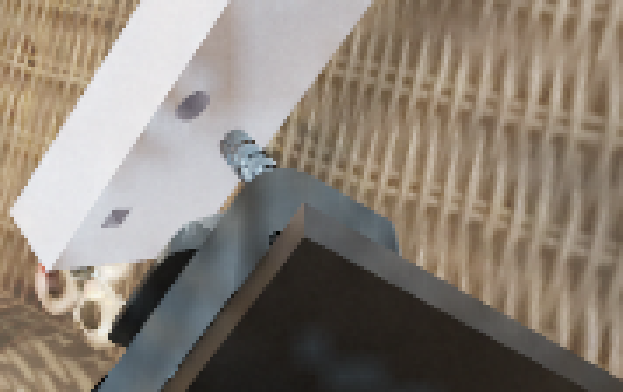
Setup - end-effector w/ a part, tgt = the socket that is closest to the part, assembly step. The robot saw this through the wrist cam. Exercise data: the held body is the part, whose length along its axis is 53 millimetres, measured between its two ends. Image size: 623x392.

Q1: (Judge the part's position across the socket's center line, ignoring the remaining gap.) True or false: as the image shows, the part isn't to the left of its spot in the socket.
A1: True

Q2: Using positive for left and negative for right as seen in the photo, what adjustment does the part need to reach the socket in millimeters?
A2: +2.0 mm

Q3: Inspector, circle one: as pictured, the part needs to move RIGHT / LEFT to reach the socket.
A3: Left
